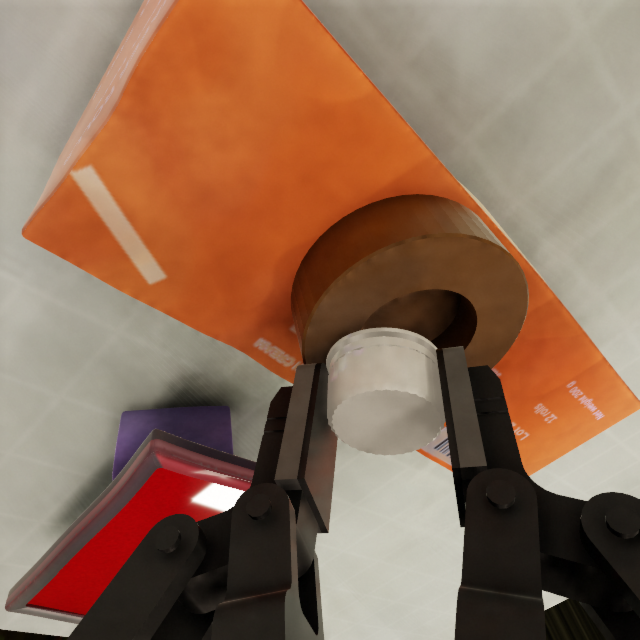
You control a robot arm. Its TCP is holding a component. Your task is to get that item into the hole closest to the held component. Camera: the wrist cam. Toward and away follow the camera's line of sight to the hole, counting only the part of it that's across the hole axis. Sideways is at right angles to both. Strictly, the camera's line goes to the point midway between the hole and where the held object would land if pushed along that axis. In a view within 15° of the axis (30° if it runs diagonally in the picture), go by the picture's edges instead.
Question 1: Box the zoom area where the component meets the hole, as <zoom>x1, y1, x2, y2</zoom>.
<zoom>250, 160, 550, 460</zoom>
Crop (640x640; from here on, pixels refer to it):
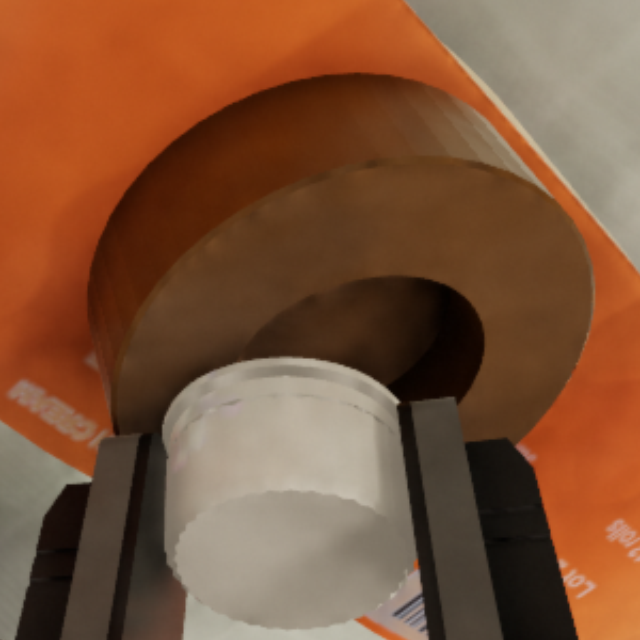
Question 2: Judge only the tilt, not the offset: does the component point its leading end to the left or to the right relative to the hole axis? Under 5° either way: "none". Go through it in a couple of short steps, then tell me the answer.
Leading end at [285, 443]
10 mm back along its center line: [286, 502]
If it were straight, that would be at [308, 501]
The difference has a component of 20.9 px to the left
At about 8.27 px/mm, that's 20.9 / 8.27 = 2.5 mm
Its tail end leans asin(2.5 / 10) = 14° that way, so its leading end points to the right
Final answer: right
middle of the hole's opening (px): [357, 376]
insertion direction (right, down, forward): [-0.19, -0.64, 0.75]
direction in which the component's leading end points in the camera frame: [0.08, -0.65, 0.75]
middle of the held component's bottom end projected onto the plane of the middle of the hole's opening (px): [275, 417]
